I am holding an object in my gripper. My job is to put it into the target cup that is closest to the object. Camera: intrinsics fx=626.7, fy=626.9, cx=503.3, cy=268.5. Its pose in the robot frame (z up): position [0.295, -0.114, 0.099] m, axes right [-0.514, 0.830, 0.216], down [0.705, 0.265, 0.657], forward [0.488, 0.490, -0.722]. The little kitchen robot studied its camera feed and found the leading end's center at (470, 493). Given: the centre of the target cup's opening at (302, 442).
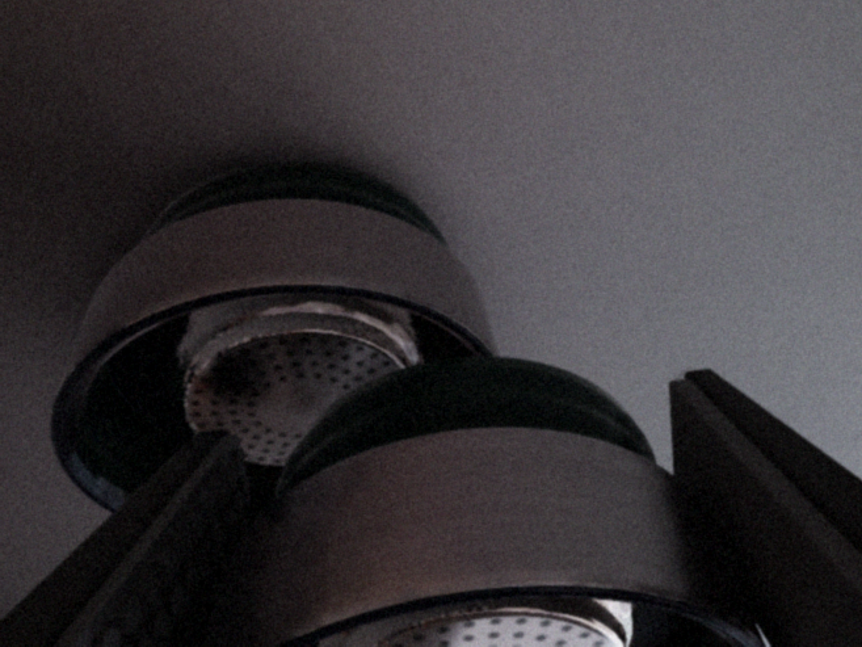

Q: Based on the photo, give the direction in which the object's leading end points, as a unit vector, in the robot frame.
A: [0.09, 0.18, -0.98]
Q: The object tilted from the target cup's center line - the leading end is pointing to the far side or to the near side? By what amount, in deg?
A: Far side, 9.7 degrees
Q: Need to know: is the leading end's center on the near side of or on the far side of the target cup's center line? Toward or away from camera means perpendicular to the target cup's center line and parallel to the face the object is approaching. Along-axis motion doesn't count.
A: Far side
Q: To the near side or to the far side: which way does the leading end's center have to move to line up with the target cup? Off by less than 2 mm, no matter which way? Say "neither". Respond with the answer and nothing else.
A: Near side
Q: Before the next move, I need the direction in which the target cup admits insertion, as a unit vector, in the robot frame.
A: [0.00, 0.00, -1.00]
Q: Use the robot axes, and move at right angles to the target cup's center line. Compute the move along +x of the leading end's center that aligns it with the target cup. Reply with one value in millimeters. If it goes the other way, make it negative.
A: 5.7
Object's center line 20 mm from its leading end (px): (479, 614)
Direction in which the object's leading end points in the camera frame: [-0.11, -0.53, 0.84]
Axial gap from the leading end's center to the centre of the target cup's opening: 9.8 mm
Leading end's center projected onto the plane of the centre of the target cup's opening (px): (460, 443)
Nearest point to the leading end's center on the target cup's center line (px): (301, 498)
